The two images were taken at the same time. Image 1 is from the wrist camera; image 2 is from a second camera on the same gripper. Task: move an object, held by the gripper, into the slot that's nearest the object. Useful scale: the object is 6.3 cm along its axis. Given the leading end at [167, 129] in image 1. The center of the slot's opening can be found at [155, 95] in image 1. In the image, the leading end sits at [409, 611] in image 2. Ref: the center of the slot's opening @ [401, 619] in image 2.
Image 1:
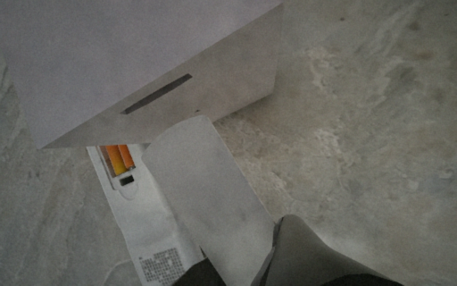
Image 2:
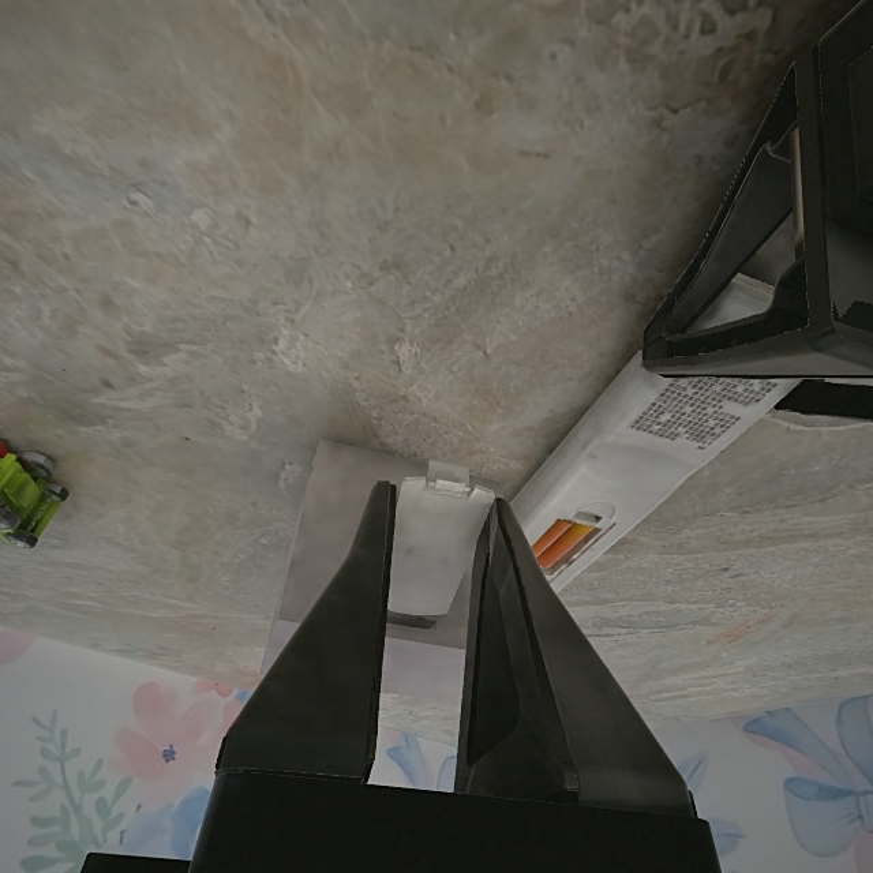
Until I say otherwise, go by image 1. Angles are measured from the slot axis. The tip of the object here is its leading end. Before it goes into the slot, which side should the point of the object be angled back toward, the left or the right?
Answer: It should be angled back toward the right.

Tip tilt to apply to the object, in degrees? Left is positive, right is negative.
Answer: -11°
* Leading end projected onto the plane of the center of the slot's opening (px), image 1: [152, 93]

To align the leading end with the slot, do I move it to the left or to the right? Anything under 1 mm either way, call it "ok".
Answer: ok
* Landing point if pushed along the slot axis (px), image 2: [399, 623]

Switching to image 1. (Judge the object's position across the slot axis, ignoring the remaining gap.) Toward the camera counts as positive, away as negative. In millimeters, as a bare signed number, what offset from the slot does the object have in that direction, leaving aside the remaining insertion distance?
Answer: 1.6

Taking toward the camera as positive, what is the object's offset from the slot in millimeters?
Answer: 1.6 mm

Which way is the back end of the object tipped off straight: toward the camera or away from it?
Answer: The back end is tipped away from the camera.

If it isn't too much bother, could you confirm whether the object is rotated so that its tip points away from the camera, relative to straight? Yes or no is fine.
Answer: No
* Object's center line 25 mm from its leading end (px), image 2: [423, 566]
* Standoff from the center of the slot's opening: 11.8 mm
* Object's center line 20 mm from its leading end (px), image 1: [204, 186]
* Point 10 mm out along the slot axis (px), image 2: [409, 608]
